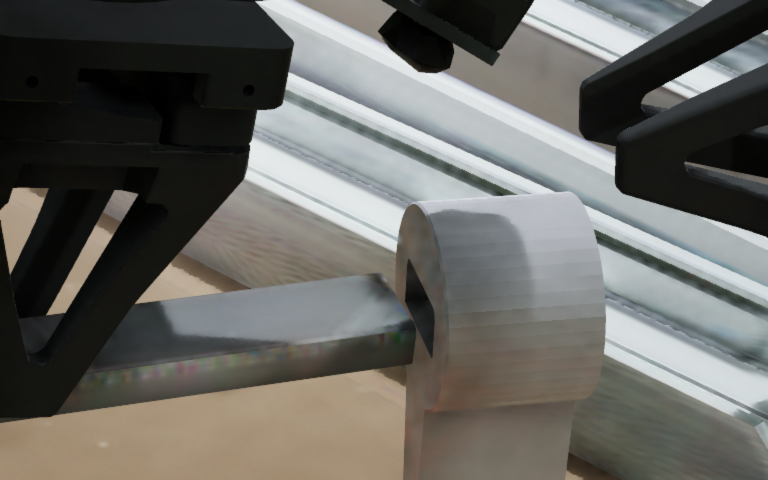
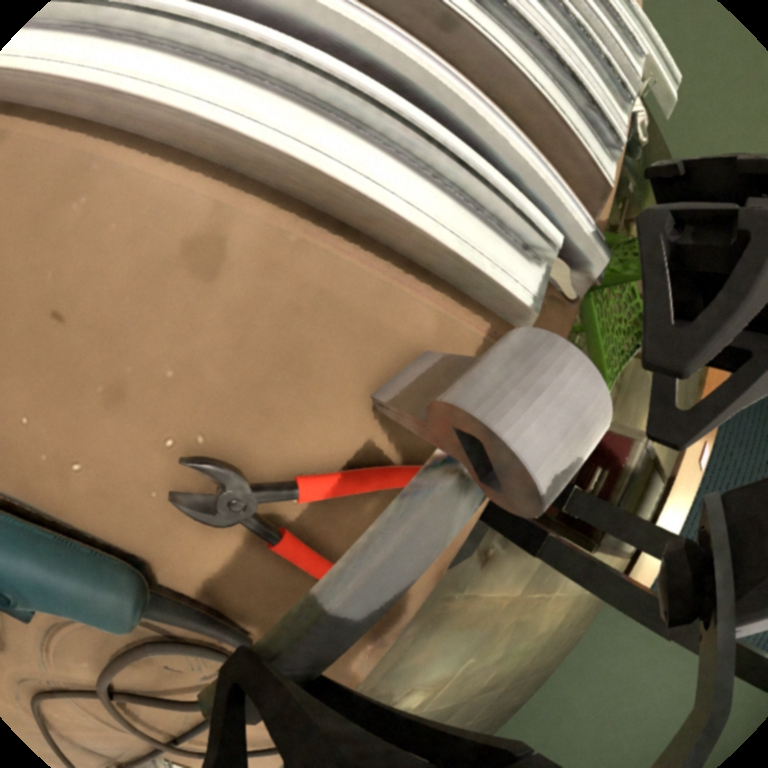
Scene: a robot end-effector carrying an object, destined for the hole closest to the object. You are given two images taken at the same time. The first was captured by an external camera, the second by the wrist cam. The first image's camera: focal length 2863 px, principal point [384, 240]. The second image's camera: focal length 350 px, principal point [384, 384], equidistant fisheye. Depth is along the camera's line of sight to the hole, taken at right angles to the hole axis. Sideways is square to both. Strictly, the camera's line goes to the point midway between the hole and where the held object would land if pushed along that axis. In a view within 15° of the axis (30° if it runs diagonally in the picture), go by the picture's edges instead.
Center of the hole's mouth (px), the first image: [419, 306]
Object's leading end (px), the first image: [396, 315]
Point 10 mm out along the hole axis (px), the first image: [378, 310]
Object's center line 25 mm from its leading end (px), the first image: [297, 329]
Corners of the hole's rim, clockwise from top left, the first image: [407, 254], [435, 312], [432, 360], [404, 301]
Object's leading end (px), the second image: [465, 475]
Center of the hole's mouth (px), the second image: [480, 463]
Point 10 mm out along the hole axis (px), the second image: [457, 485]
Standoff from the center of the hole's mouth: 5.7 mm
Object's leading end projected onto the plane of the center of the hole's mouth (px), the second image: [477, 462]
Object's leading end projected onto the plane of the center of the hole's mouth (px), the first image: [420, 314]

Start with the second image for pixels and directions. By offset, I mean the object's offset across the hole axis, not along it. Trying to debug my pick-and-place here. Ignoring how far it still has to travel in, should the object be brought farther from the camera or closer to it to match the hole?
Closer

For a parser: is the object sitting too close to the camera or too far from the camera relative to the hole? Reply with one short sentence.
It is too far from the camera.

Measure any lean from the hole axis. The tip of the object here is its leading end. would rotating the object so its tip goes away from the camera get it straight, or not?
yes

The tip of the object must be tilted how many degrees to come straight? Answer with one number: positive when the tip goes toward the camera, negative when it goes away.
-5°

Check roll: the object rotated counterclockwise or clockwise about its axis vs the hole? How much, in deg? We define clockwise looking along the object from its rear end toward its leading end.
6° clockwise

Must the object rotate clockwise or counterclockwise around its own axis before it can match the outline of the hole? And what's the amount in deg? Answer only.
6° counterclockwise

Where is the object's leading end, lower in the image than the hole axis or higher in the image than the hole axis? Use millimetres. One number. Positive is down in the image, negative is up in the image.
-0.7

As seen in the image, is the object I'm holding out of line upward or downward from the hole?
upward

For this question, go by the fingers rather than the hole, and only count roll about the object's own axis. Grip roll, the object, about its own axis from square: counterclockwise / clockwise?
Clockwise

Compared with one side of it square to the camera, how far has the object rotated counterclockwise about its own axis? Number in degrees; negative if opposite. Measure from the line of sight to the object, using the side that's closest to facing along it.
+36
